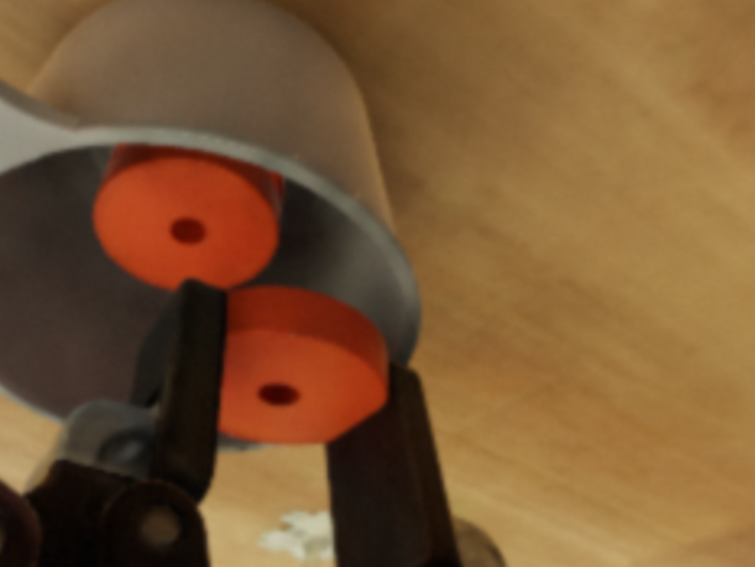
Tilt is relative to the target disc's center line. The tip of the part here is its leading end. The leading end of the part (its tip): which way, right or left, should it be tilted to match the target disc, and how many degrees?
Left, 2.3°
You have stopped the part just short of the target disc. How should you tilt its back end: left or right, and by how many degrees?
Right, 2.3°
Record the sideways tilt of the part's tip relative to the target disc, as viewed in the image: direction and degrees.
Right, 2.3°
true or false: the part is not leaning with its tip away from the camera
true
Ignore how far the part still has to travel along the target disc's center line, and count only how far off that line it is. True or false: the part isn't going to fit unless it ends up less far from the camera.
True
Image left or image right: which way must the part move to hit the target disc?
Image left
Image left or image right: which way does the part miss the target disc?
Image right
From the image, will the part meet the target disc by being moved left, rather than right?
Yes
